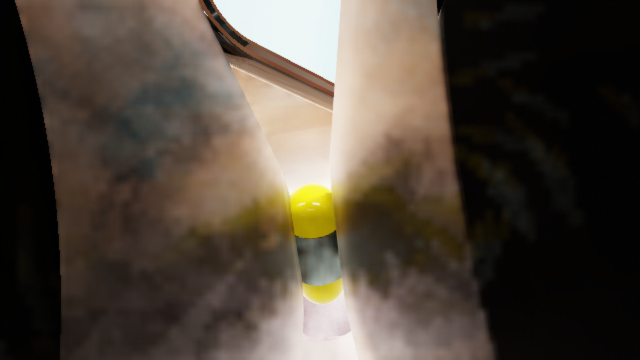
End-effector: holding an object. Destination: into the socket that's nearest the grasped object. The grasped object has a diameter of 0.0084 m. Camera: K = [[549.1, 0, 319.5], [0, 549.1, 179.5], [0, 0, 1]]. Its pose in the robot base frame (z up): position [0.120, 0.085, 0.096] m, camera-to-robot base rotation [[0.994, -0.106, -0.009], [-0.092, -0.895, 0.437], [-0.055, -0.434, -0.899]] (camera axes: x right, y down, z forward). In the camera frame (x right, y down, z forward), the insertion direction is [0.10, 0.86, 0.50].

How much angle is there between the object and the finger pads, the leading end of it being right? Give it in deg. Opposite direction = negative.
0
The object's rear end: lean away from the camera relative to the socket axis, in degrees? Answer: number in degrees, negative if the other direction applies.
1
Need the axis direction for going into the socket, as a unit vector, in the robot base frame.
[0.00, -0.56, -0.83]
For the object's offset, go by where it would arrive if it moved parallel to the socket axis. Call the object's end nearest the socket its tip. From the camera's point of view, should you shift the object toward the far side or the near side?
The far side
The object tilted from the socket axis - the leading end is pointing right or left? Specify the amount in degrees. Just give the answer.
right, 1 deg
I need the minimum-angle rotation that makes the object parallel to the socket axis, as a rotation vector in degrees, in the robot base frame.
[1, 0, 0]
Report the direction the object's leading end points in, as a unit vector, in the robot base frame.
[0.01, -0.57, -0.82]
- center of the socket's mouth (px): [327, 311]
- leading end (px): [324, 298]
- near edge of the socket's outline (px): [330, 338]
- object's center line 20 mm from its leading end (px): [310, 197]
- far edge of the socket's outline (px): [324, 286]
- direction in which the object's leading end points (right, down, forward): [0.11, 0.86, 0.49]
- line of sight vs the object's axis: 48 deg
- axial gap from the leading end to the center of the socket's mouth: 6.1 mm
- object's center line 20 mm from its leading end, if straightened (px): [312, 197]
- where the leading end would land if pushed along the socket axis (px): [327, 324]
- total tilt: 1 deg
